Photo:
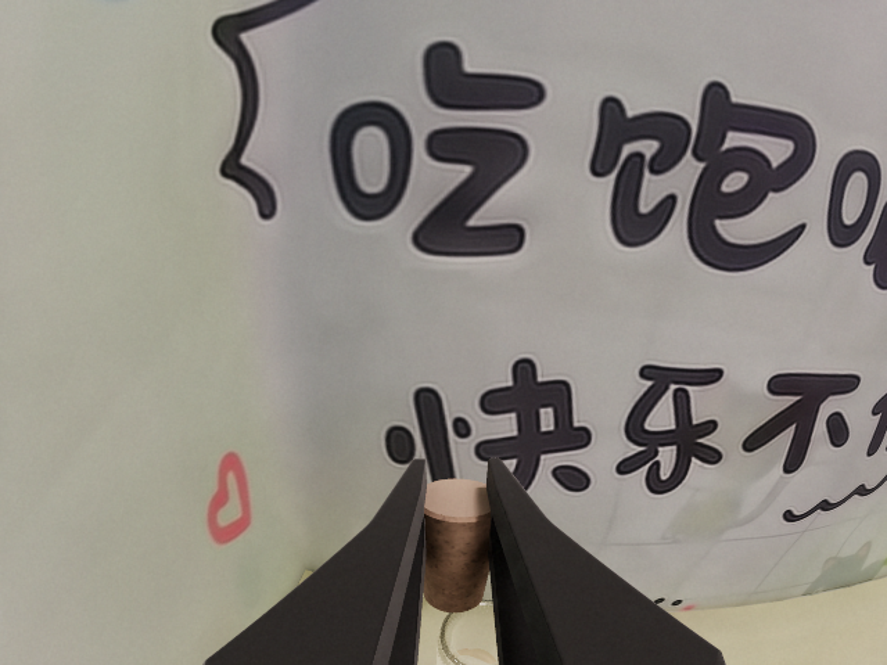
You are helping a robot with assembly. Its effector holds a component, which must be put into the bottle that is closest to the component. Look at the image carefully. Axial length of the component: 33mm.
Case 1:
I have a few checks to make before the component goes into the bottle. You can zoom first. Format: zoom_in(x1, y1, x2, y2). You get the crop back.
zoom_in(360, 405, 620, 665)
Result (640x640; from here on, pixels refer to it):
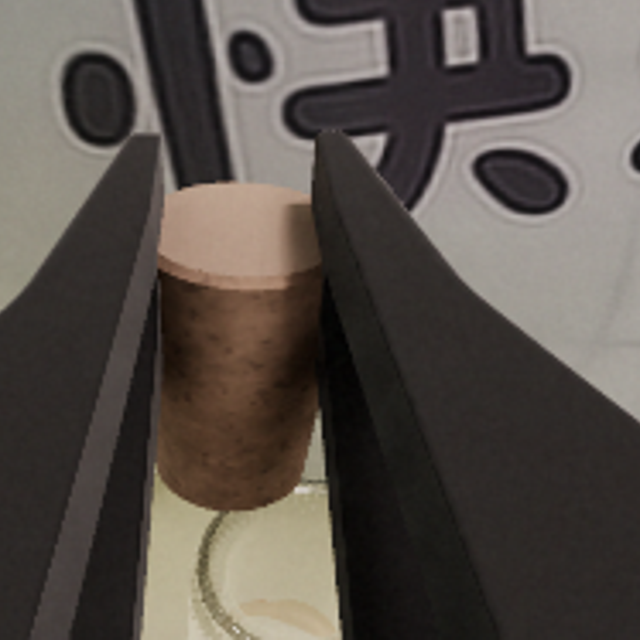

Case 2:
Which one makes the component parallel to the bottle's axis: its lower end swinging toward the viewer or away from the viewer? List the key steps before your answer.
Lower end at (229, 469)
30 mm back along its center line: (242, 254)
If it were straight, that would be at (245, 331)
The difference has a component of 88.5 px away from the viewer
At about 7.93 px/mm, that's 88.5 / 7.93 = 11.2 mm
Its rear end leans asin(11.2 / 30) = 22° that way, so its lower end points toward the viewer
=> away

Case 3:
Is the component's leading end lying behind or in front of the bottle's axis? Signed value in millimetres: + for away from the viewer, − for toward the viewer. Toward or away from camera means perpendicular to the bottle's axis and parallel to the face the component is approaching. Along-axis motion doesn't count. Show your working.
Lower end at (229, 469), bottle at (307, 563)
Gap along the axis ≈ 18.8 mm
Pushed straight in, it lands at (222, 531)
Its miss has a component of 17.6 px away from the viewer
Scale that way ≈ 6.73 px/mm
Offset = 17.6 / 6.73 = 2.6 mm
=> 2.6

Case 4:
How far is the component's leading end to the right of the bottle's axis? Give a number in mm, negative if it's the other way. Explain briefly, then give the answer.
Lower end at (229, 469), bottle at (307, 563)
Gap along the axis ≈ 18.8 mm
Pushed straight in, it lands at (222, 531)
Its miss has a component of 89.8 px to the left
Scale that way ≈ 7.86 px/mm
Offset = 89.8 / 7.86 = 11.4 mm
=> -11.4

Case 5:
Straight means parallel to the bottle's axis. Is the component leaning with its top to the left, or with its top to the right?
Top to the left

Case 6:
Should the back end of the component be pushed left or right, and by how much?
Right, 4°

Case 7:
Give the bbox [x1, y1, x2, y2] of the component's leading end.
[156, 426, 303, 517]

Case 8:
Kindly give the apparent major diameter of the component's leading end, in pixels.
147

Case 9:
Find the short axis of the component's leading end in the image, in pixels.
90

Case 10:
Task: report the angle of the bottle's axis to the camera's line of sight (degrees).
23

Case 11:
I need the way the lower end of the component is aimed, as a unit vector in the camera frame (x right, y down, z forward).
[-0.03, 0.99, 0.11]

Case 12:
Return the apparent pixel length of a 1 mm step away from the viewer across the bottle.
6.8

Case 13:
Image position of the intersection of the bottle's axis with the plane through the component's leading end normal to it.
(324, 505)

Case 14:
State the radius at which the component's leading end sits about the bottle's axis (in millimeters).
11.7
